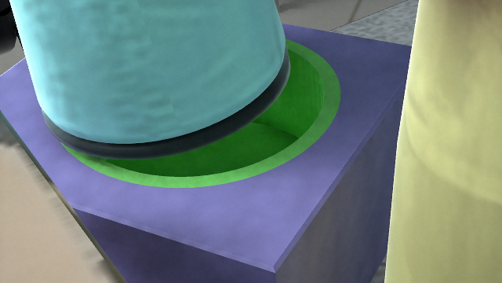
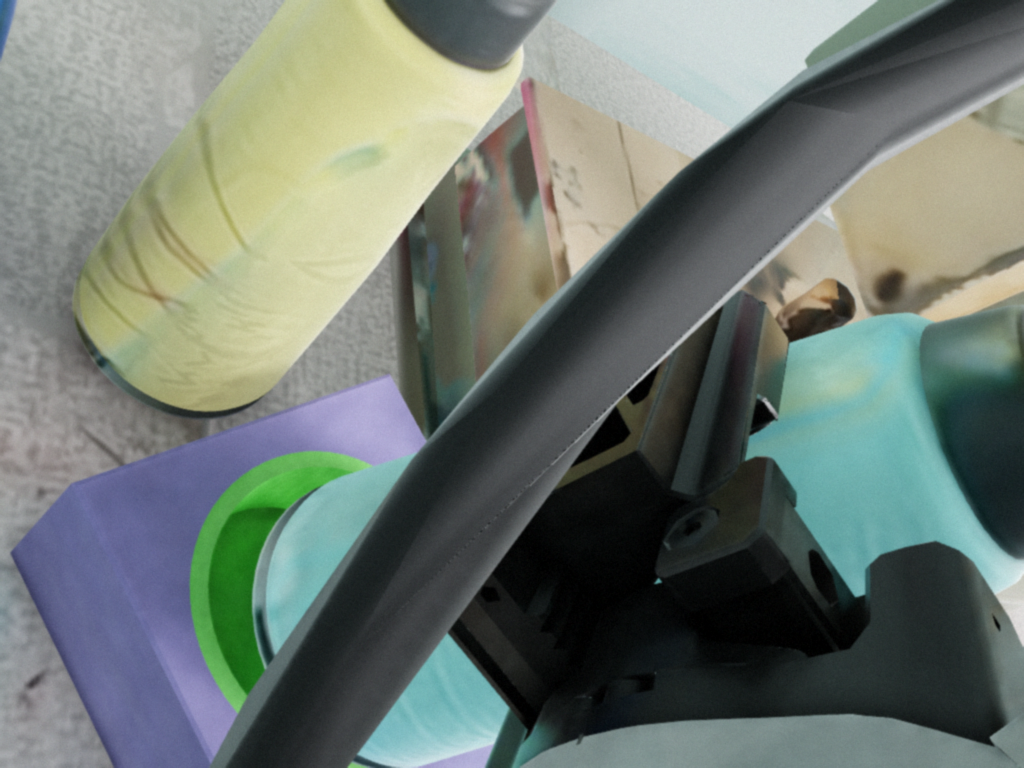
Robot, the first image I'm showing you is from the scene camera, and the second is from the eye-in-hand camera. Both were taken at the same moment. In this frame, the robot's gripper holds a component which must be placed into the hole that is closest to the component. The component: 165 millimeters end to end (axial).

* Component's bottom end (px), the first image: (163, 86)
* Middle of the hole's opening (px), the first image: (192, 97)
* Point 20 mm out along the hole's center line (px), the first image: (182, 35)
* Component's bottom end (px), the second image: (376, 618)
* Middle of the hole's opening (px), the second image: (346, 603)
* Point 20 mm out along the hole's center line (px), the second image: (388, 581)
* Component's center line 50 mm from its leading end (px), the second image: (513, 578)
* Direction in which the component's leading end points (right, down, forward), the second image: [-0.70, 0.34, 0.63]
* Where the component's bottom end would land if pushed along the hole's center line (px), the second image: (367, 622)
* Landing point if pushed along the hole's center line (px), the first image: (165, 98)
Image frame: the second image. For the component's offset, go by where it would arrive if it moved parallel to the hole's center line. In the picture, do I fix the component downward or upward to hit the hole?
Fix it upward in the picture.
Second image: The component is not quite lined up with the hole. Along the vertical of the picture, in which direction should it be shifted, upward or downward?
Upward
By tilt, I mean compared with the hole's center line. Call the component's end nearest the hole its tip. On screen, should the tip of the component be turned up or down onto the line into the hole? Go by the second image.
down
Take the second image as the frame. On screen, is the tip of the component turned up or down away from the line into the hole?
up
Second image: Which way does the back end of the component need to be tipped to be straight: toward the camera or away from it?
The back end needs to be tipped toward the camera.
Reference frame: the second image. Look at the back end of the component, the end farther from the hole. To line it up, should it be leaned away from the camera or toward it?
Toward it
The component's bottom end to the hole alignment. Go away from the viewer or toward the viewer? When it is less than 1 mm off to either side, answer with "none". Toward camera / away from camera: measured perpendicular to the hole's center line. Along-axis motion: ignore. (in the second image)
Toward
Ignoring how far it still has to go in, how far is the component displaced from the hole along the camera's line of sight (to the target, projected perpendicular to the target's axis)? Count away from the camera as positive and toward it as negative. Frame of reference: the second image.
+4 mm
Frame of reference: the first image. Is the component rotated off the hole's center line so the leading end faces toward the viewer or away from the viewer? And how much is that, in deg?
Toward, 2°
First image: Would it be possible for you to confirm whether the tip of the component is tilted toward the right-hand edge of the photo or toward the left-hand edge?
It is tilted toward the right-hand edge.
